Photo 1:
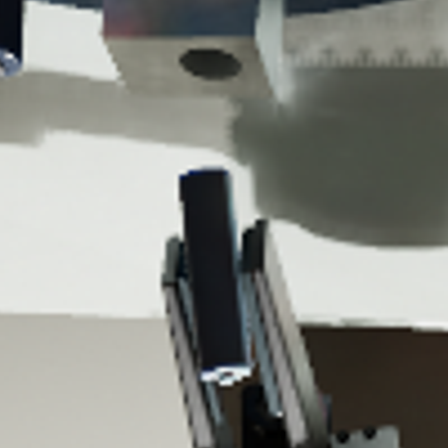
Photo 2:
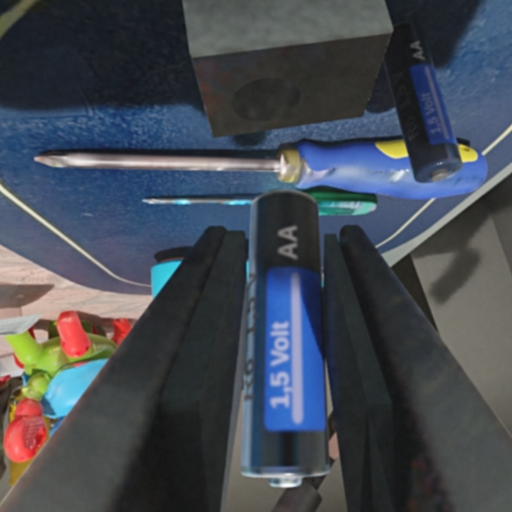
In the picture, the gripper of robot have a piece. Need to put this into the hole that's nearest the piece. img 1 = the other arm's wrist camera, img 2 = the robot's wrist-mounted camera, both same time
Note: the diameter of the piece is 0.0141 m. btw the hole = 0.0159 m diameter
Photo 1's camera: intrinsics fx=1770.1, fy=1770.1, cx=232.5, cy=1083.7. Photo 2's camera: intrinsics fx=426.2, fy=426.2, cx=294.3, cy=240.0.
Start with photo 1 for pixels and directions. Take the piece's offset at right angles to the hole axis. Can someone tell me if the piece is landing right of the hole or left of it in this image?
It's landing right of it.
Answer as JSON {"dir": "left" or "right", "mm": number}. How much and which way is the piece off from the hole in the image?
{"dir": "right", "mm": 0.9}
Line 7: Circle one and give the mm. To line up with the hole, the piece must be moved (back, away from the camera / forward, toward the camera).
Forward, toward the camera, 1.3 mm
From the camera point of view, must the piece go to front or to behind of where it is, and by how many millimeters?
To front, 1.3 mm
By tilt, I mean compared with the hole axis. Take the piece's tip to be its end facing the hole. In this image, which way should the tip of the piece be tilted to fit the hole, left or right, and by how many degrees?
Right, 12 degrees
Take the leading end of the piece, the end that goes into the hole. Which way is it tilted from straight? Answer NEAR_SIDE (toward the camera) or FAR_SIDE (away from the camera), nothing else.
NEAR_SIDE
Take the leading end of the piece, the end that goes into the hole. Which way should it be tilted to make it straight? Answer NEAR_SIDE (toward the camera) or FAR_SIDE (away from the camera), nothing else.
FAR_SIDE
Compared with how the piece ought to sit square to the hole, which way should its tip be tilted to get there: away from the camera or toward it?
Away from the camera
